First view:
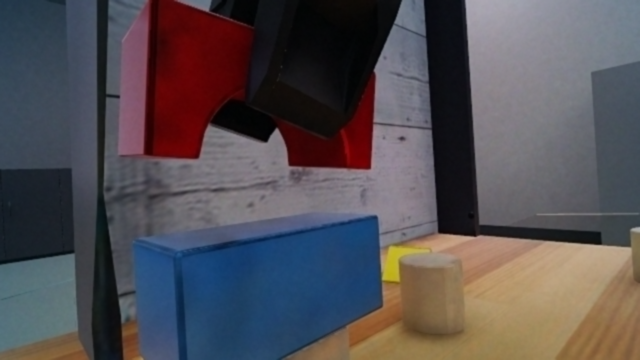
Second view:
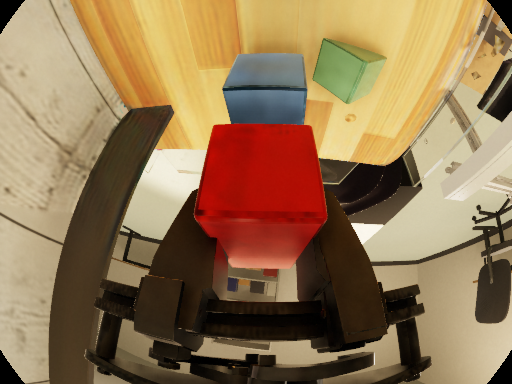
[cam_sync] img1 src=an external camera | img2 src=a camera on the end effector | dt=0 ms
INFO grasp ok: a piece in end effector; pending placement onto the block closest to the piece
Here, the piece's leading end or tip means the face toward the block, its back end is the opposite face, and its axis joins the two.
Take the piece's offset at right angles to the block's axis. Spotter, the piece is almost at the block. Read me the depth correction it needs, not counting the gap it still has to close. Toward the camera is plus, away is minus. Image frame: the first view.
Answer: -0.9 mm

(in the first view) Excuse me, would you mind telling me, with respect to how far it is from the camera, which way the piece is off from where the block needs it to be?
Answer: Too near the camera

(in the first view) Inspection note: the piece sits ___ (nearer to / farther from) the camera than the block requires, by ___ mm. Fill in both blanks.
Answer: Nearer to, 0.9 mm

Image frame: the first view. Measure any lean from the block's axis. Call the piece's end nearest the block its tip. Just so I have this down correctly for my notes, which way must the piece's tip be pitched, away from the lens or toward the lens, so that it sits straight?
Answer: Toward

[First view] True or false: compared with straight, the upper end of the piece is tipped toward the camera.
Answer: True

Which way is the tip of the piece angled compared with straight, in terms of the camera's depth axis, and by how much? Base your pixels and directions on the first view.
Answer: Away from the camera, 2.5°

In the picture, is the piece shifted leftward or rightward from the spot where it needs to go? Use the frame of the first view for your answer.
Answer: It's shifted leftward.

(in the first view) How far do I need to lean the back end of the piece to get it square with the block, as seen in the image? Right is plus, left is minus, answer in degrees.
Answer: -5.9°
